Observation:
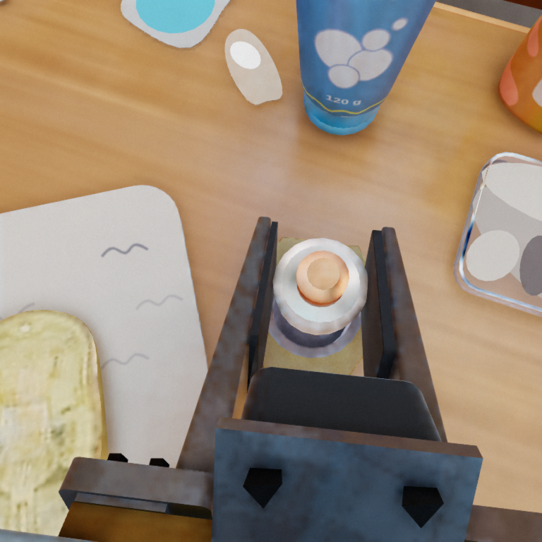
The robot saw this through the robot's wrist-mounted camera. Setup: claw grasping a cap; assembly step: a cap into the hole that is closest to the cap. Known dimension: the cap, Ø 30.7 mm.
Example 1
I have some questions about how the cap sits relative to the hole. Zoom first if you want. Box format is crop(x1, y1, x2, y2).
crop(240, 220, 410, 390)
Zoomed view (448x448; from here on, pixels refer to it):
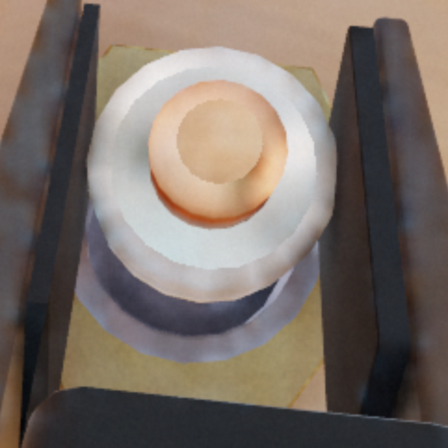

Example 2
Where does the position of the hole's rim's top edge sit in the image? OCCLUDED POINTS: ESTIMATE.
(190,122)

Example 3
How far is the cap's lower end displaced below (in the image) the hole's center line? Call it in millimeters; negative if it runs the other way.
-2.6

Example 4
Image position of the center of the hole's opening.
(191,228)

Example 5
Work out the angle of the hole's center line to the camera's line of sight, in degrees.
8°

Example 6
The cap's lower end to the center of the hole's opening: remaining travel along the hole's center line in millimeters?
Can't tell exactly when looking along the axis: roughly 17 to 37 mm. A side view would help.

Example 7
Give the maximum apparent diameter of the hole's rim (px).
216 px

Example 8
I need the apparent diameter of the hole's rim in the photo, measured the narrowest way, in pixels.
210 px

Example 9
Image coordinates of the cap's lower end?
(206,188)

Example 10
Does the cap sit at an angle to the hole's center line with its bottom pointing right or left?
right

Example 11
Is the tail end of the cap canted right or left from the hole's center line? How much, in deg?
left, 2°

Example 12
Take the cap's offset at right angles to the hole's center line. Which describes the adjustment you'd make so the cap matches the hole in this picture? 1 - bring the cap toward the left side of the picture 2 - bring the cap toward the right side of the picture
1

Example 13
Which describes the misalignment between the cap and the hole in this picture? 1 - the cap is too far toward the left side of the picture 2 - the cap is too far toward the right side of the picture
2

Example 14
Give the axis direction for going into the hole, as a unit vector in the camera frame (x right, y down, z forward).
[0.03, 0.20, 0.98]
